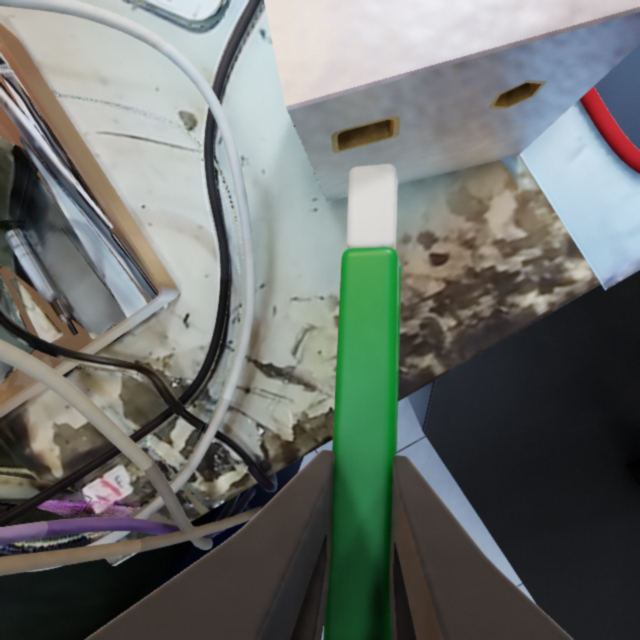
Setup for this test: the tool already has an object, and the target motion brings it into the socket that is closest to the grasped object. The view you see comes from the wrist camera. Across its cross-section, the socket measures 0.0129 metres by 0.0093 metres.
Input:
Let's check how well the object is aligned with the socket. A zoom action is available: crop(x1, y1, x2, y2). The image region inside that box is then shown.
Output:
crop(220, 90, 540, 410)
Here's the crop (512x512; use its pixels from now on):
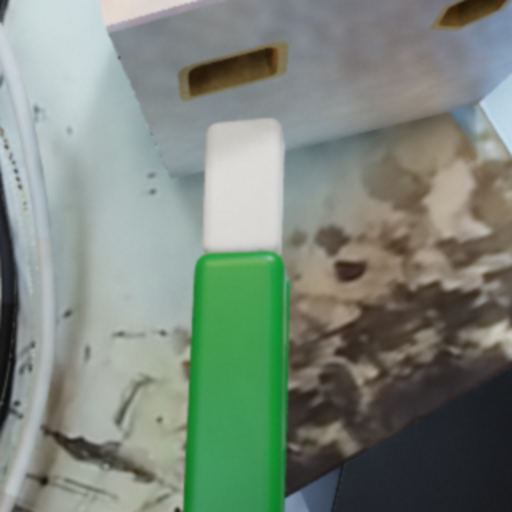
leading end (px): [246, 129]
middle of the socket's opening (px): [232, 72]
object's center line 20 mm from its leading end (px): [241, 280]
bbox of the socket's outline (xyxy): [188, 47, 278, 95]
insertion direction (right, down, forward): [-0.20, -0.98, -0.04]
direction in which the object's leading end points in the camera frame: [0.04, -1.00, 0.06]
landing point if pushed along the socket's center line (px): [231, 55]
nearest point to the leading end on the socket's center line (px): [246, 141]

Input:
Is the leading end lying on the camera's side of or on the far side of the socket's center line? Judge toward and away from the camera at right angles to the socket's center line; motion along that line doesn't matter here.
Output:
camera's side

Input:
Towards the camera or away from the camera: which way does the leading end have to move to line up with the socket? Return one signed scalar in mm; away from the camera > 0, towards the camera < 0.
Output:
5.3

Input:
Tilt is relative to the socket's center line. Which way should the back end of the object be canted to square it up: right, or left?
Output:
It should be canted right.

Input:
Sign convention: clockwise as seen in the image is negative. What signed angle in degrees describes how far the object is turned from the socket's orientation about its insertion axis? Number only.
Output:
8

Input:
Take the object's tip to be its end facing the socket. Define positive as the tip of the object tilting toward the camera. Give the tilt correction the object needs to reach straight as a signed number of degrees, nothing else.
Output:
9

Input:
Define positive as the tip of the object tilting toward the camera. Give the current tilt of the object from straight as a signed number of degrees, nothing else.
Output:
-9
